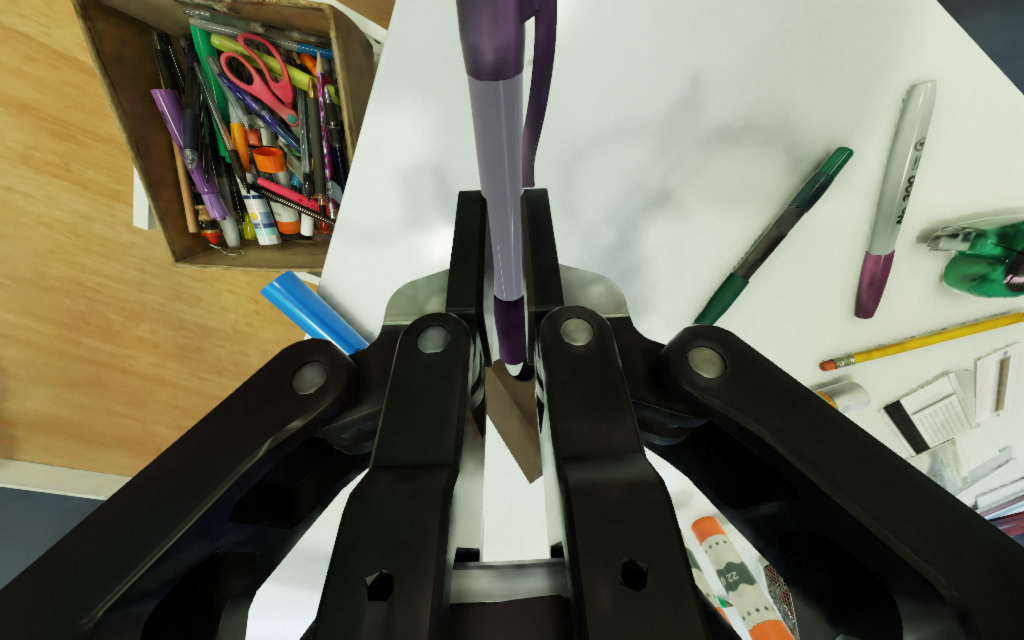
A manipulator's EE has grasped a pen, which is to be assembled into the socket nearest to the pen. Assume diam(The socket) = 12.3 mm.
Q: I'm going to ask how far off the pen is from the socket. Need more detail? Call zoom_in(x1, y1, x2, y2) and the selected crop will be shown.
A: zoom_in(460, 290, 580, 410)
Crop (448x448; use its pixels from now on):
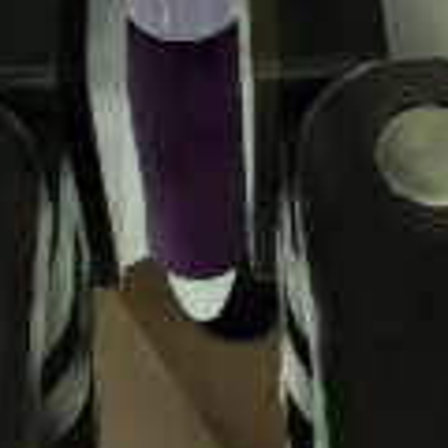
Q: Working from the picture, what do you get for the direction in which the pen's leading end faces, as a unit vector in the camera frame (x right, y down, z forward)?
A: [0.04, 0.62, 0.79]
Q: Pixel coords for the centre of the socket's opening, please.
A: [235, 295]
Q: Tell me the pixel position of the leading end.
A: [203, 305]
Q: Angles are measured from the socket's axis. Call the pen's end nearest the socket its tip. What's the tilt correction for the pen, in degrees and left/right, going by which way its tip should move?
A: 9° left
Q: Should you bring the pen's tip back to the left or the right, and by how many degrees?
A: The left, 9°
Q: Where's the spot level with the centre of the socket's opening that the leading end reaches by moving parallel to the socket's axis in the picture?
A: [200, 317]
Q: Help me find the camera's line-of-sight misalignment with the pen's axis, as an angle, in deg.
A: 29
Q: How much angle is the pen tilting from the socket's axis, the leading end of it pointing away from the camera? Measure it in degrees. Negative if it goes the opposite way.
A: 3
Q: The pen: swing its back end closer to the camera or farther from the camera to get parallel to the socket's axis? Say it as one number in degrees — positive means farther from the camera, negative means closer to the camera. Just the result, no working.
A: 3
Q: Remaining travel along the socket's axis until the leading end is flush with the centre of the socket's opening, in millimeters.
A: 2.8 mm
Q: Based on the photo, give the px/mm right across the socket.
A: 8.2
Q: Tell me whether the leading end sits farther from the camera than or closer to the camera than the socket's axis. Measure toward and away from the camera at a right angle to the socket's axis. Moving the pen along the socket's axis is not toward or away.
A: Closer
